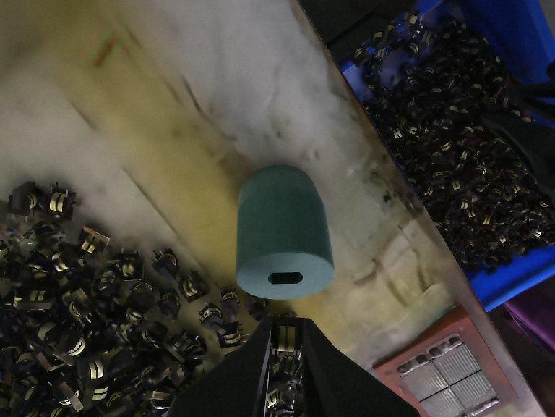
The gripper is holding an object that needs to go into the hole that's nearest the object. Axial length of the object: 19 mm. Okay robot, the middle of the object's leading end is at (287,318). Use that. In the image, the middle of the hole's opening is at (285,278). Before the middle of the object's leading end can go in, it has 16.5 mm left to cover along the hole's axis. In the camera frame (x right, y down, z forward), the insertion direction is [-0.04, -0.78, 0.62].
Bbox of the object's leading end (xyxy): [269, 315, 304, 320]
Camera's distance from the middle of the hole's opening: 17.8 cm
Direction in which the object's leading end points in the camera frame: [0.05, -0.83, 0.56]
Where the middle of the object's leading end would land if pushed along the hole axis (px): (285,283)
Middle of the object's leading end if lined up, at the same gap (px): (287,312)
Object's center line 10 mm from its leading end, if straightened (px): (288,340)
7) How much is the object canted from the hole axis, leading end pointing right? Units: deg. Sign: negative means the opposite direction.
5
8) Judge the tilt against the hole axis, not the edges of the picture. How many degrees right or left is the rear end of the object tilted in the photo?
5° left.
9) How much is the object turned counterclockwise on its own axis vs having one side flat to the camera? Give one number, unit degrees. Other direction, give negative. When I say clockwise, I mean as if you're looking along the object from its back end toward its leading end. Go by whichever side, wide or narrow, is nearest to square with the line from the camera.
-2
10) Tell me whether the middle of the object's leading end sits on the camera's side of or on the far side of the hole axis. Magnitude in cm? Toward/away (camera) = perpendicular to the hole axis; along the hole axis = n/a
0.54 cm to the far side
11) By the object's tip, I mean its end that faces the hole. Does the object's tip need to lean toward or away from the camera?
It needs to lean away from the camera.
